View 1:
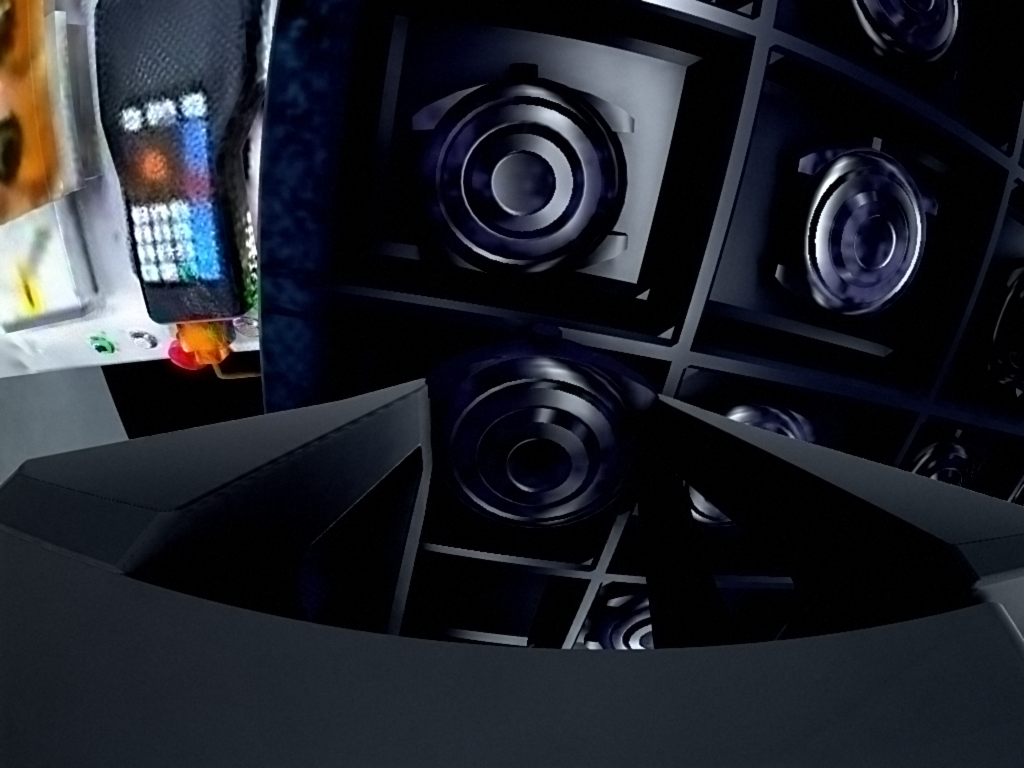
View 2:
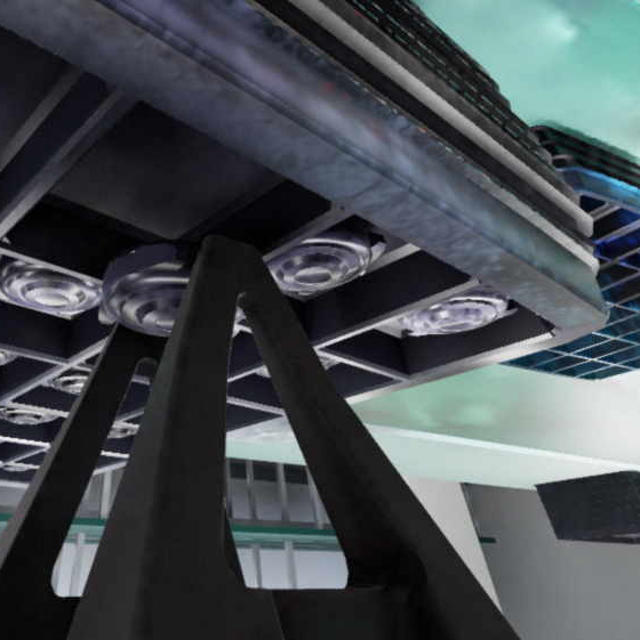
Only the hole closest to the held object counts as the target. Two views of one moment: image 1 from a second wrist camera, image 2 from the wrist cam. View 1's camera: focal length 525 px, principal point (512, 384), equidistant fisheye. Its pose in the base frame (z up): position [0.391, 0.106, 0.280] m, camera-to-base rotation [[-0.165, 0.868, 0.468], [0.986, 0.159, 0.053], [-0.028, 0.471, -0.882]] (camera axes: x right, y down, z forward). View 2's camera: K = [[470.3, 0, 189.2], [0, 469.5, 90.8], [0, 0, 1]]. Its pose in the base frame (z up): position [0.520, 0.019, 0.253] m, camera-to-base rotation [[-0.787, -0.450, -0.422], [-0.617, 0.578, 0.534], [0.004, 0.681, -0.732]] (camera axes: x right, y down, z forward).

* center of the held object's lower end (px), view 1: (537, 426)
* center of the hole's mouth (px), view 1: (476, 460)
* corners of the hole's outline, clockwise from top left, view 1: (323, 305), (670, 362), (593, 571), (329, 530)
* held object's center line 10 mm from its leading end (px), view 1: (537, 457)
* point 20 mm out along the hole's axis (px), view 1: (467, 524)
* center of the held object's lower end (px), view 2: (178, 274)
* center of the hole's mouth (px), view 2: (162, 228)
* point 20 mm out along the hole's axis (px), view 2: (158, 308)
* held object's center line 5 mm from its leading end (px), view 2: (178, 292)
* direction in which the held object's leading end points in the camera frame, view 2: [-0.01, -0.67, 0.74]
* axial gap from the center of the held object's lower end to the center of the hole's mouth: 4.1 mm
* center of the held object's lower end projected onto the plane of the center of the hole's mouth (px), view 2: (179, 260)
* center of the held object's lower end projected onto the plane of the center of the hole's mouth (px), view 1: (537, 416)
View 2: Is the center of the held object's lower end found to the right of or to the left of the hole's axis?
right
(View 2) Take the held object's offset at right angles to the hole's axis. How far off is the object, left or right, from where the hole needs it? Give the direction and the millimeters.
4.7 mm right
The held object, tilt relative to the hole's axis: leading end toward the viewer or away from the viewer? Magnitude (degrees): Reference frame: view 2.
1 degree away
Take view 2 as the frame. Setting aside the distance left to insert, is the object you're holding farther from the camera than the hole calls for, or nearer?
Farther
